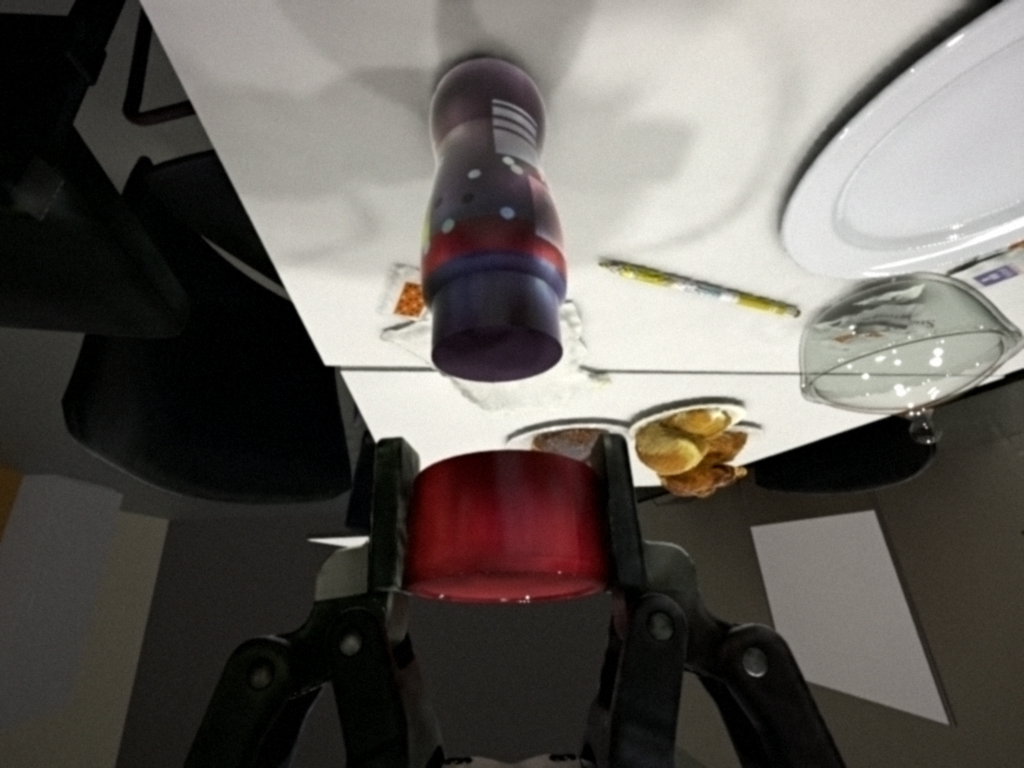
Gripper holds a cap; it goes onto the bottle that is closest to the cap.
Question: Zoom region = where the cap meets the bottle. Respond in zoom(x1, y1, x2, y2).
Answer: zoom(260, 230, 730, 700)
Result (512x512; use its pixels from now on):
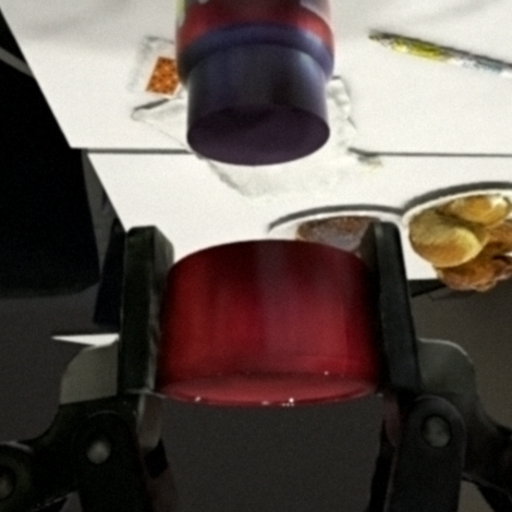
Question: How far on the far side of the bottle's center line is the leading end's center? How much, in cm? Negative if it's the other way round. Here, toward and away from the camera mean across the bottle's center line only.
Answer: 0.0
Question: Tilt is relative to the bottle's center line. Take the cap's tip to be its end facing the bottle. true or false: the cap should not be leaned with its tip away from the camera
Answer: true
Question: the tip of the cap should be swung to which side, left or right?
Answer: left
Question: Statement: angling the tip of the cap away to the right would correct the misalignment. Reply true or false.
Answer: false
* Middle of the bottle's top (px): [259, 140]
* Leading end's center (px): [268, 278]
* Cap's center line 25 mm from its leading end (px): [268, 382]
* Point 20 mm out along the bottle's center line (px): [262, 205]
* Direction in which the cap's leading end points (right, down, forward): [-0.01, -0.84, 0.54]
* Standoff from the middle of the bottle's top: 4.0 cm
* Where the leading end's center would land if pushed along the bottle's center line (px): [260, 139]
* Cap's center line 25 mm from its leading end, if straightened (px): [273, 383]
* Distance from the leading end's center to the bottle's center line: 0.1 cm
